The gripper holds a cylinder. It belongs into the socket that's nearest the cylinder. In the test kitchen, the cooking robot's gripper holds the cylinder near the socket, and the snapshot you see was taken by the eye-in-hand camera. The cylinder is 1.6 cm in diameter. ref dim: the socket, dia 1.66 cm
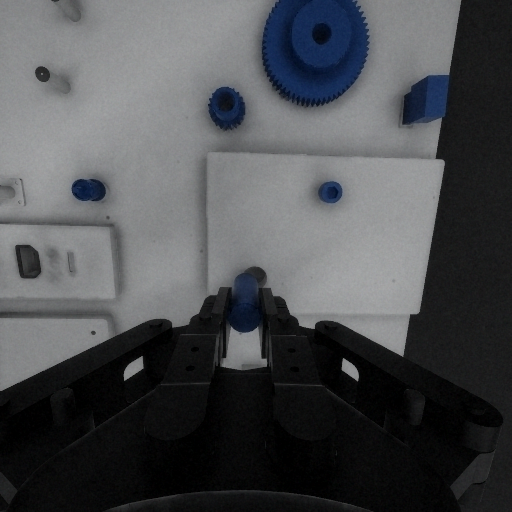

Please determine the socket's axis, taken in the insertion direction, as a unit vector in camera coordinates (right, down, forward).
[-0.04, -0.22, 0.97]
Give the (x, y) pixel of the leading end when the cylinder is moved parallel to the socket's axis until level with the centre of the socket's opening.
(245, 282)
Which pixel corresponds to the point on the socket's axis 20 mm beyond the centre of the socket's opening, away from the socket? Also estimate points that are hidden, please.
(255, 288)
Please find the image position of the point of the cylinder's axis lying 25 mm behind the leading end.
(245, 298)
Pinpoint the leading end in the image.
(245, 284)
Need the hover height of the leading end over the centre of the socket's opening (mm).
3.1
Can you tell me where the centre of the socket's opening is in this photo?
(254, 278)
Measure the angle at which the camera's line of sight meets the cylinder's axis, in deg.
20
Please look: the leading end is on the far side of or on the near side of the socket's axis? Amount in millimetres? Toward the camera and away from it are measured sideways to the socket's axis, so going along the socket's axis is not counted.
2.5 mm to the far side
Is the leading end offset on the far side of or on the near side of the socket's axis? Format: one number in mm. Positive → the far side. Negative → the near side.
2.5
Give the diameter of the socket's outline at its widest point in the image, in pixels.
25
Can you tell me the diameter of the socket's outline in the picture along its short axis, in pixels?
24
